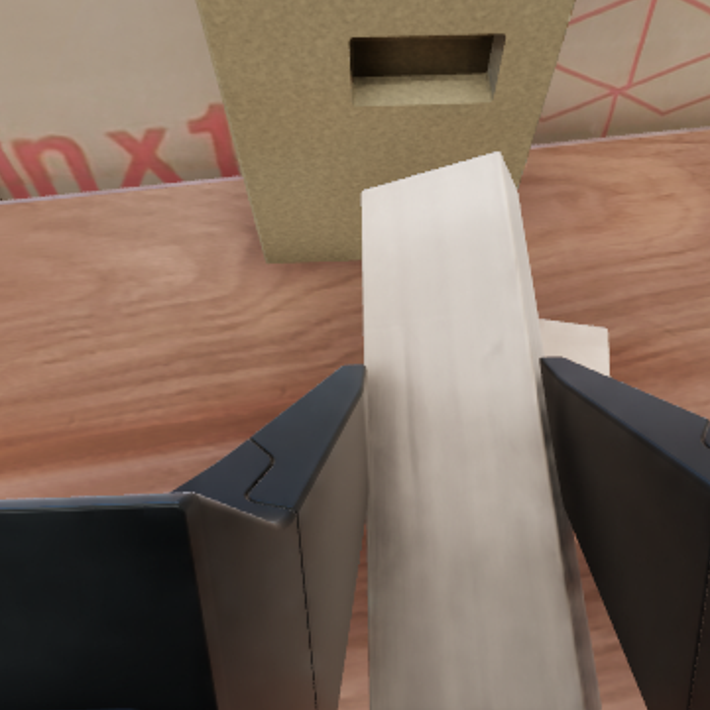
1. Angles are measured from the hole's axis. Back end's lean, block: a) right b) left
b
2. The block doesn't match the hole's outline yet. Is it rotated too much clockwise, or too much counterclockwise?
It's rotated too much counterclockwise.
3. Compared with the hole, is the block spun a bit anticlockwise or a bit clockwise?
anticlockwise
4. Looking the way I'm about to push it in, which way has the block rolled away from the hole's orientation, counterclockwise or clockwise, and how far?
Counterclockwise, 24°.
